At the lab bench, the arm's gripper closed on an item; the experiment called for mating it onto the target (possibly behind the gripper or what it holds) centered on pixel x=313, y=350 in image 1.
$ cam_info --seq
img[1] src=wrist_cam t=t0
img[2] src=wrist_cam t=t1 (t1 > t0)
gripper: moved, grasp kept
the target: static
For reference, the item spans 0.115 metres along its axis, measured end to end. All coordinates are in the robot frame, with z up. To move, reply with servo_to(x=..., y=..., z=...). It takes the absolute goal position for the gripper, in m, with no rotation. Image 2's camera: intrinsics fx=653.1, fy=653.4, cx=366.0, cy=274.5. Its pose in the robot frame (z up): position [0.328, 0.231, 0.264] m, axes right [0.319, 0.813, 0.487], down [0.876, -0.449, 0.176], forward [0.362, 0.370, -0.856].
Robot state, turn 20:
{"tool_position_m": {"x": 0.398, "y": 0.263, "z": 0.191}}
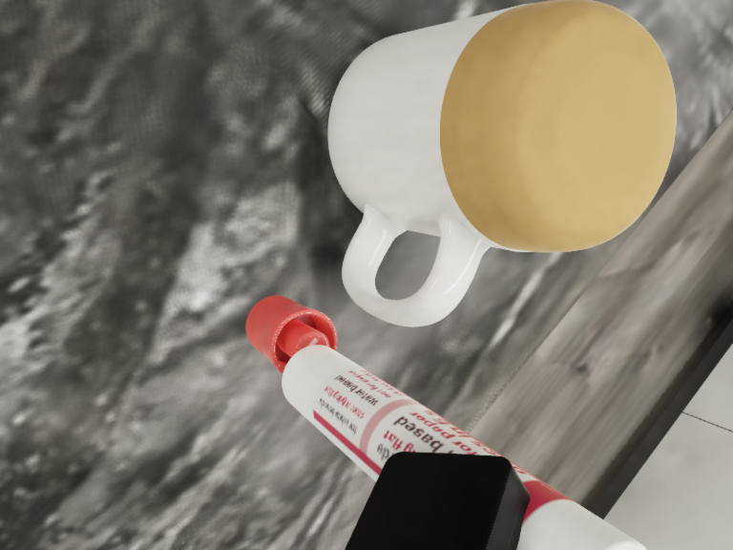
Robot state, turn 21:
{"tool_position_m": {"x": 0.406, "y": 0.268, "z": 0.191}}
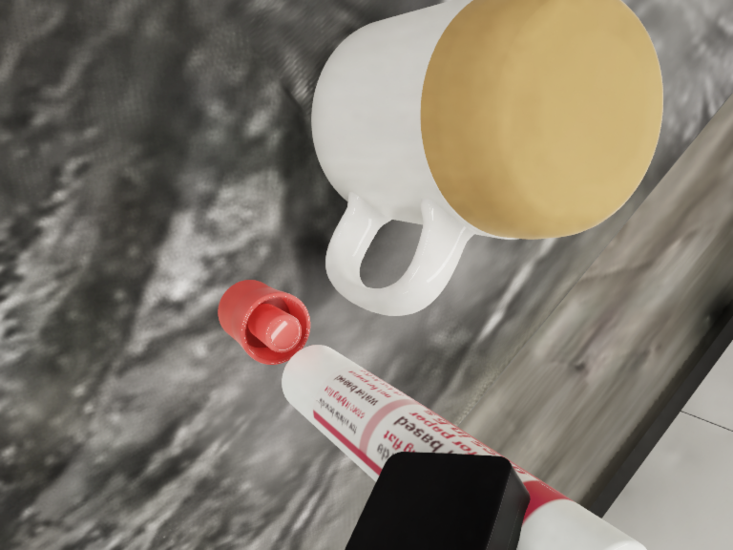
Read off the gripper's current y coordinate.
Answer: 0.268 m
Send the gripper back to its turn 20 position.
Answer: servo_to(x=0.398, y=0.263, z=0.191)
